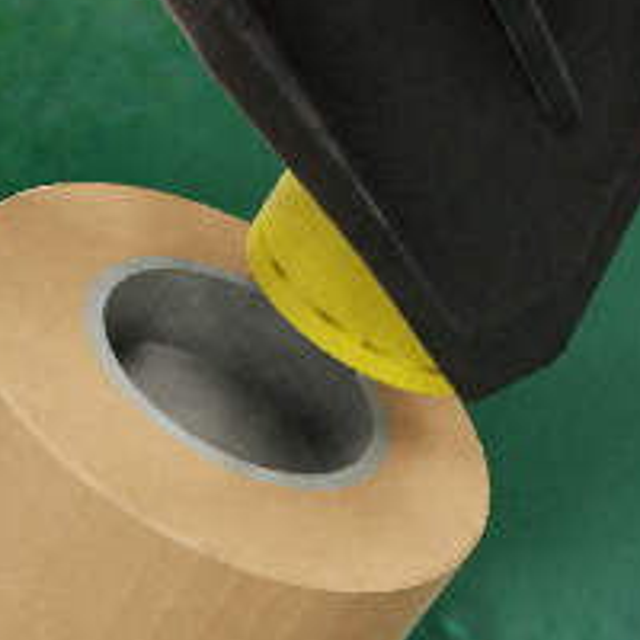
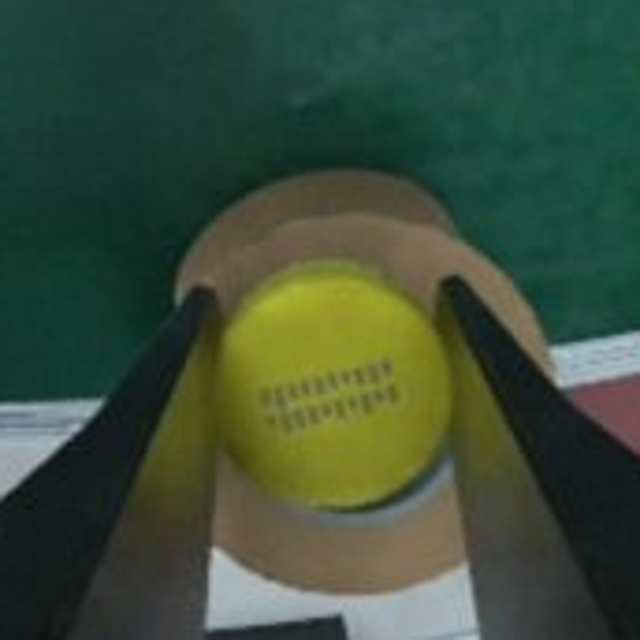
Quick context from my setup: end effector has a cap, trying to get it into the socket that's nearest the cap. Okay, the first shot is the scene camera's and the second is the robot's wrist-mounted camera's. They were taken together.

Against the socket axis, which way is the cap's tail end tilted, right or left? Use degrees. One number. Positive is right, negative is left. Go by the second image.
-1
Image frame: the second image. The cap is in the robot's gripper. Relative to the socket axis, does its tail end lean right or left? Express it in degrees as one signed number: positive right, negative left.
-1
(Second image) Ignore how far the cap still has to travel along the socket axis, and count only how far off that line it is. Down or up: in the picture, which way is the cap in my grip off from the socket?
up
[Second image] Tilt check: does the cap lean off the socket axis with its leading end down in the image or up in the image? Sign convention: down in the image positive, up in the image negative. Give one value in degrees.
0
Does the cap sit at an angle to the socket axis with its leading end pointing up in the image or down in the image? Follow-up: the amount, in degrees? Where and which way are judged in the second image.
0 degrees
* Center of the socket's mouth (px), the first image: (242, 367)
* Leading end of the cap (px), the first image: (368, 302)
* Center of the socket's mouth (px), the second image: (355, 417)
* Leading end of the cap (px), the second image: (330, 365)
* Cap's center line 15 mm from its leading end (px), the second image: (331, 389)
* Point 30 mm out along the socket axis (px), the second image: (366, 479)
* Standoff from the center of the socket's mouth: 11.1 mm
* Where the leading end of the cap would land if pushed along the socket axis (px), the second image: (329, 351)
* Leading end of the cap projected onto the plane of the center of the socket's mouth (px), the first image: (322, 372)
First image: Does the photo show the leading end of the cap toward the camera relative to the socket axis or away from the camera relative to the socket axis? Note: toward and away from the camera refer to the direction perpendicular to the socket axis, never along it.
Away
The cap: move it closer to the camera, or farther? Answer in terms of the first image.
Closer
